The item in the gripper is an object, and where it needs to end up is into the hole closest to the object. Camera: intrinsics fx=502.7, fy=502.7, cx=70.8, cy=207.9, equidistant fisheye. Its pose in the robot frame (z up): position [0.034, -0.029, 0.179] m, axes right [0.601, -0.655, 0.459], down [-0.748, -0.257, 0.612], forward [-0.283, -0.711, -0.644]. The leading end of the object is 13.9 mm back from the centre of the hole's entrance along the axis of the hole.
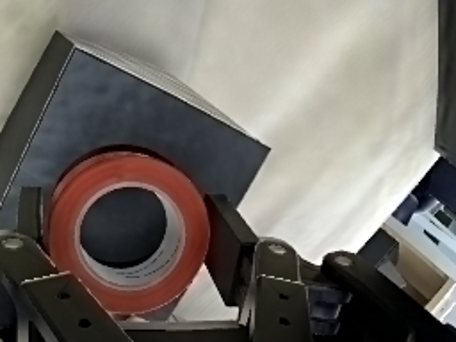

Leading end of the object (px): (121, 224)
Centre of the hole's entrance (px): (121, 212)
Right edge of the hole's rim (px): (190, 196)
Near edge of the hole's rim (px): (105, 144)
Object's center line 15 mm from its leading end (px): (128, 233)
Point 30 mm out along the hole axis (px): (128, 245)
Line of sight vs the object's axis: 14°
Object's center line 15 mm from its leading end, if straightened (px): (125, 241)
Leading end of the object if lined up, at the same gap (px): (124, 226)
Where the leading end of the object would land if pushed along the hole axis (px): (118, 210)

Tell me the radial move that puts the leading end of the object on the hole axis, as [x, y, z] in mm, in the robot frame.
[0.0, -1.1, 0.8]

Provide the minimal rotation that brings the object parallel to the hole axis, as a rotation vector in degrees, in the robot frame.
[4, -8, 6]

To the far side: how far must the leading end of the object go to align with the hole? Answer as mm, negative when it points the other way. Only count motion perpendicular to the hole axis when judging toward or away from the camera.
1.1

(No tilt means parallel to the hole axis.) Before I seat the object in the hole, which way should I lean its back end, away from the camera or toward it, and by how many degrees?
Away from the camera, by 9 degrees.

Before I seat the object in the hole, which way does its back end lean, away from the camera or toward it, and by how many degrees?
Toward the camera, by 9 degrees.
